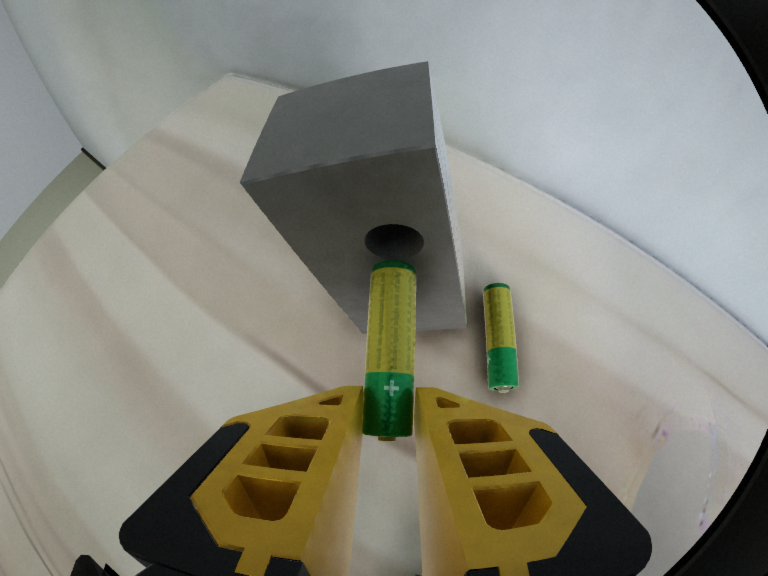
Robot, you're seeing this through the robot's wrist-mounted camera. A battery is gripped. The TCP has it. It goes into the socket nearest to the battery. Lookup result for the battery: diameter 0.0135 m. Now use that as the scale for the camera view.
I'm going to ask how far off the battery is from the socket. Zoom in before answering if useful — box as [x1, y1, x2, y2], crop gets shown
[210, 200, 530, 520]
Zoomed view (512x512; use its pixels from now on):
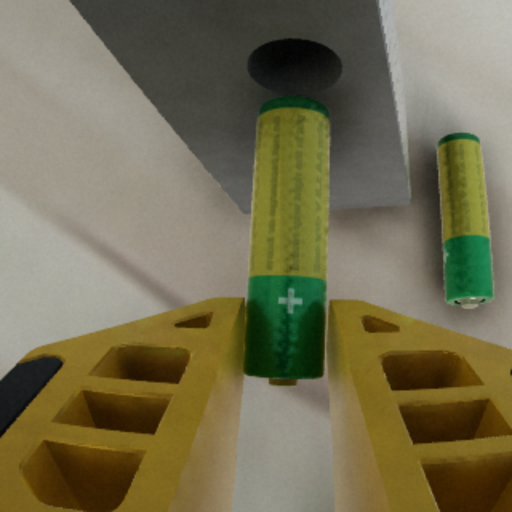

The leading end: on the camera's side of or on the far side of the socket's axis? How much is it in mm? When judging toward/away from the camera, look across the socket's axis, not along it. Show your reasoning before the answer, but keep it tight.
Leading end at (294, 107), socket at (294, 68)
Gap along the axis ≈ 2.3 mm
Pushed straight in, it lands at (294, 97)
Its miss has a component of 28.8 px away from the camera
Scale that way ≈ 3.06 px/mm
Offset = 28.8 / 3.06 = 9.4 mm
Final answer: Far side, 9.4 mm

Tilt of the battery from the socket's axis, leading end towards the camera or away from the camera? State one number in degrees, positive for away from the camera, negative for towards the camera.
-7

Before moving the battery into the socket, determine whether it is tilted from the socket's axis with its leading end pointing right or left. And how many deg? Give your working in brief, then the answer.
Leading end at (294, 107)
50 mm back along its center line: (282, 383)
If it were straight, that would be at (281, 382)
The difference has a component of 1.8 px right
At about 6.21 px/mm, that's 1.8 / 6.21 = 0.3 mm
Its back end leans asin(0.3 / 50) = 0° that way
Final answer: 0 degrees
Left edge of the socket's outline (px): (246, 66)
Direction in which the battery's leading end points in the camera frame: [0.04, -0.93, 0.36]
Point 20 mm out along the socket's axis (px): (290, 171)
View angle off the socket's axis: 54 degrees
